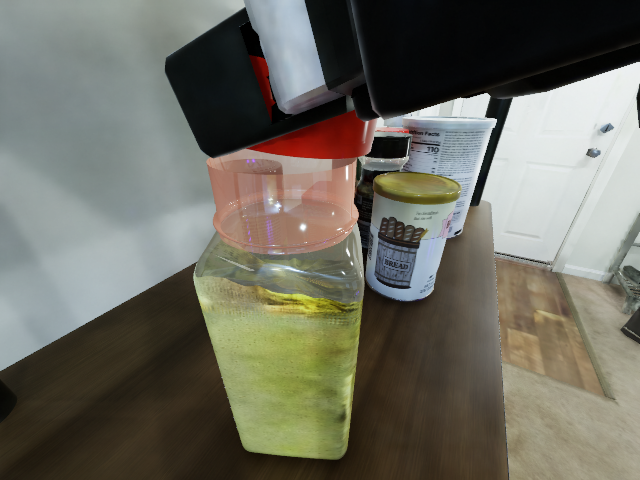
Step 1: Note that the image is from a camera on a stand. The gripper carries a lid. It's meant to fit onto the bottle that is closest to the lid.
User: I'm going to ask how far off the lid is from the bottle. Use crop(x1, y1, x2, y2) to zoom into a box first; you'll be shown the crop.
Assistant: crop(120, 120, 420, 420)
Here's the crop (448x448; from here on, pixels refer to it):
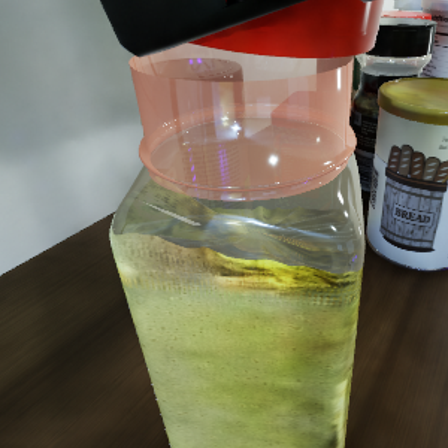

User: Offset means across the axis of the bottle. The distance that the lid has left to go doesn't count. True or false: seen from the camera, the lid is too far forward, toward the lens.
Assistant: False

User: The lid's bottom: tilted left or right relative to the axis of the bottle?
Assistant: left

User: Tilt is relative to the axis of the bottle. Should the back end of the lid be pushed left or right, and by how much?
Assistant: Left, 8°

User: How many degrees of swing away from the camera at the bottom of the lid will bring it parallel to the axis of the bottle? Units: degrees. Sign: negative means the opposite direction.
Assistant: -4

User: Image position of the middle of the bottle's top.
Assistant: [249, 132]

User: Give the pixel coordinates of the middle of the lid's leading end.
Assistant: [253, 23]

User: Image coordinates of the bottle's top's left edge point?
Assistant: [139, 137]

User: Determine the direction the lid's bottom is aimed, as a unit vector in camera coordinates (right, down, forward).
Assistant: [-0.14, 0.84, 0.52]

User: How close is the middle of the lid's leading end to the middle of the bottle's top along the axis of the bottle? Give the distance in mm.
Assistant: 24.4 mm

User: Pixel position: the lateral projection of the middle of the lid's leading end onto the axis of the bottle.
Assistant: [242, 26]

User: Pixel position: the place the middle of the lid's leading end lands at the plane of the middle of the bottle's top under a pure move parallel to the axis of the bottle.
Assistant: [259, 125]
